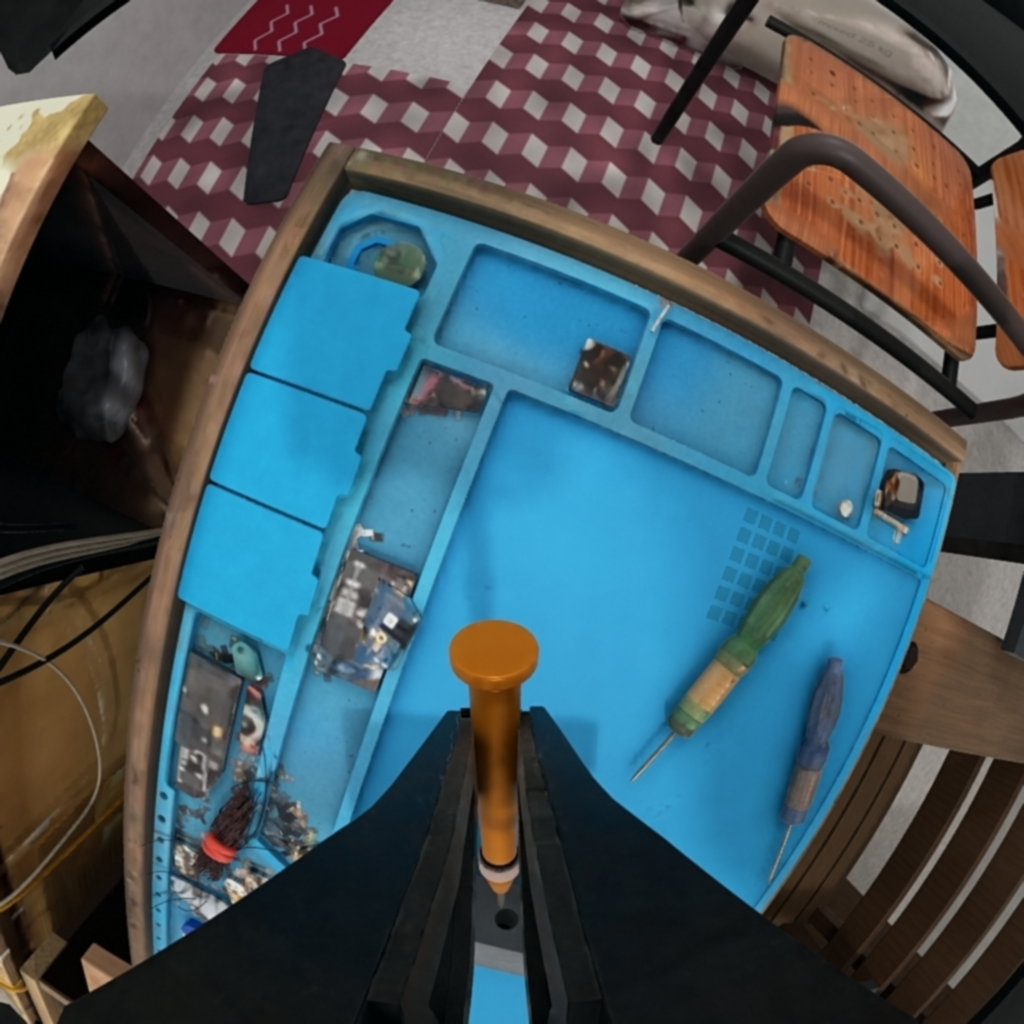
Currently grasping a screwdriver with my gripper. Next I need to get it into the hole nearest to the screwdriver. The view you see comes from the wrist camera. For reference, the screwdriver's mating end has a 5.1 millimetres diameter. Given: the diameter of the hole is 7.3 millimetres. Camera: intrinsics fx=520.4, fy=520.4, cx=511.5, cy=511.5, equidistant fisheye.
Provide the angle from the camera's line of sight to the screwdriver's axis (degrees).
19°

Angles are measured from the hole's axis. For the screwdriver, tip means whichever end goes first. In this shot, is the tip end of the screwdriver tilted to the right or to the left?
It's tilted to the right.

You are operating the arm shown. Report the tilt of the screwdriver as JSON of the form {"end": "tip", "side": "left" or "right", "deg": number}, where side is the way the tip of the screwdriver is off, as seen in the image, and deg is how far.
{"end": "tip", "side": "right", "deg": 5}

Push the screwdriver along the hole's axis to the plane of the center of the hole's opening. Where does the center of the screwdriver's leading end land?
(500, 911)

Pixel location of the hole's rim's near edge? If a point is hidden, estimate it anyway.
(503, 929)

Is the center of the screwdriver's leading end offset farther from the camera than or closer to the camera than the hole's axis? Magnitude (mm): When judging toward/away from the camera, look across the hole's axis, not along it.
Farther, 2.2 mm

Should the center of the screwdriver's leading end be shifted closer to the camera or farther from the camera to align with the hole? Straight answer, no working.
Closer

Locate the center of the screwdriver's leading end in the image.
(501, 907)

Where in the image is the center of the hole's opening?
(506, 919)

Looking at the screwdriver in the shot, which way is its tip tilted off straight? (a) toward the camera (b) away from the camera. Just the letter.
a

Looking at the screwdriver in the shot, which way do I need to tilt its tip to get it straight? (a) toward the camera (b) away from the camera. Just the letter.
b
